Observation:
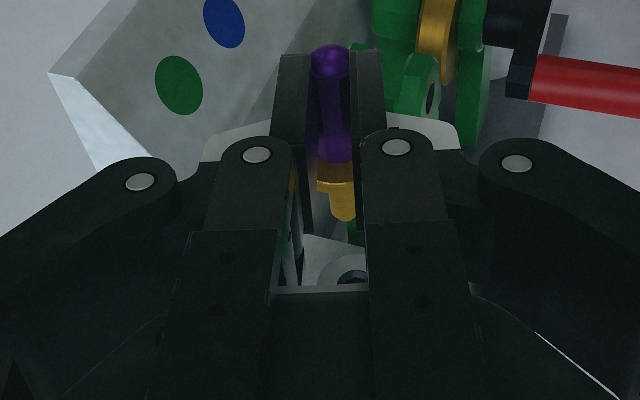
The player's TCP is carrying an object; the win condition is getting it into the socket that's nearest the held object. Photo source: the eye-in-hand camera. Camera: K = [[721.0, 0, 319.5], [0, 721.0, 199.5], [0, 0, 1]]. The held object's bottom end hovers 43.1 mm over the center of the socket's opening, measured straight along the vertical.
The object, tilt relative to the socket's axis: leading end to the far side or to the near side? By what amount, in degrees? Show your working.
Leading end at [346, 214]
50 mm back along its center line: [332, 78]
If it were straight, that would be at [330, 76]
The difference has a component of 2.6 px to the near side
At about 3.02 px/mm, that's 2.6 / 3.02 = 0.9 mm
Its tail end leans asin(0.9 / 50) = 1° that way, so its leading end points to the far side
Final answer: far side, 1°
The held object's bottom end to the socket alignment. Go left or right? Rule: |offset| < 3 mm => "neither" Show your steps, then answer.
Leading end at [346, 214], socket at [355, 286]
Gap along the axis ≈ 43.1 mm
Pushed straight in, it lands at [355, 296]
Its miss has a component of 1.5 px left
Scale that way ≈ 3.1 px/mm
Offset = 1.5 / 3.1 = 0.5 mm
Final answer: neither
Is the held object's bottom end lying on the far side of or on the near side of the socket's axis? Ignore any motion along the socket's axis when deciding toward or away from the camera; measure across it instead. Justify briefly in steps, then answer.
Leading end at [346, 214], socket at [355, 286]
Gap along the axis ≈ 43.1 mm
Pushed straight in, it lands at [355, 296]
Its miss has a component of 10.8 px to the near side
Scale that way ≈ 2.65 px/mm
Offset = 10.8 / 2.65 = 4.1 mm
Final answer: near side
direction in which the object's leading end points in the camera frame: [0.09, 0.61, 0.78]
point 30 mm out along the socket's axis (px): [349, 231]
